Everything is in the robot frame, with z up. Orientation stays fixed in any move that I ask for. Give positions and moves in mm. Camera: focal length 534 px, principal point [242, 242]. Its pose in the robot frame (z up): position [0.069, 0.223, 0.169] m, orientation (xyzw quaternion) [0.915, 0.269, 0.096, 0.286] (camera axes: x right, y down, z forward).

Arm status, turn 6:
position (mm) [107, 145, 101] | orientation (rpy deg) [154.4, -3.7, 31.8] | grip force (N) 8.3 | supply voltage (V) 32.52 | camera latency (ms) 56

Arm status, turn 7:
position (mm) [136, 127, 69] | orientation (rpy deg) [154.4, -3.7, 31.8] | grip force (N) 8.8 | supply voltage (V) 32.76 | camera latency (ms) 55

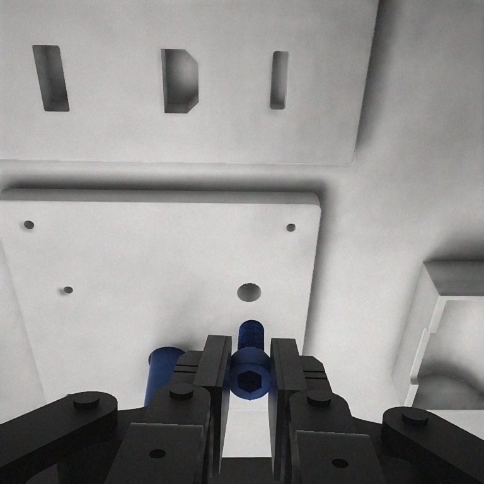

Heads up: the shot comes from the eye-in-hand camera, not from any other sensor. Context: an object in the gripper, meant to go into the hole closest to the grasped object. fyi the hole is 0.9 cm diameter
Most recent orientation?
[154.4, -3.7, 31.8]

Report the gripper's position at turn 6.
[107, 145, 101]

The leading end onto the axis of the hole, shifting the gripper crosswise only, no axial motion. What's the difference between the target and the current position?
[4, -6, 0]

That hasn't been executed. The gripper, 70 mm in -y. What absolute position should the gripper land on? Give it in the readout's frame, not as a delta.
[136, 57, 69]
